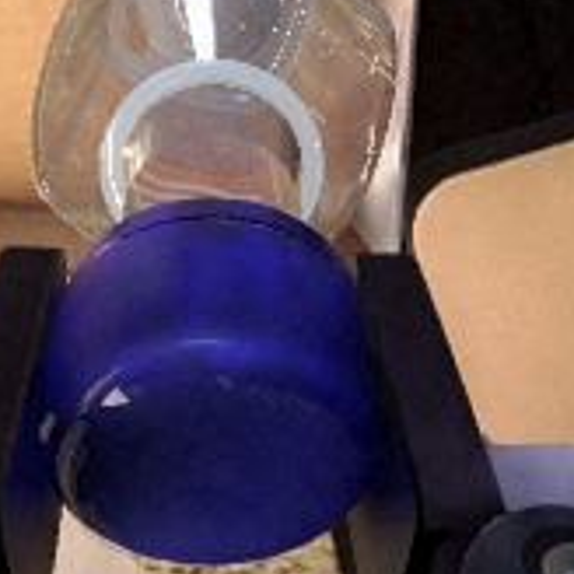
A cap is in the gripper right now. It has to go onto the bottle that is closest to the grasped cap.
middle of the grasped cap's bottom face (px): (211, 316)
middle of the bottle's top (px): (212, 218)
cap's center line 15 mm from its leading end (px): (209, 422)
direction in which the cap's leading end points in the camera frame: [0.03, -0.41, 0.91]
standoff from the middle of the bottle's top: 27 mm
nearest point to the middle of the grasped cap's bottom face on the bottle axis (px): (214, 320)
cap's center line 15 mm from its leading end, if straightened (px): (212, 401)
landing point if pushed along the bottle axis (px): (210, 214)
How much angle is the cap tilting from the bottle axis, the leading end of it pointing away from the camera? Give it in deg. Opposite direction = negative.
-9.5
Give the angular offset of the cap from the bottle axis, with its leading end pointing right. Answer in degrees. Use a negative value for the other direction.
0.9
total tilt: 9.5°
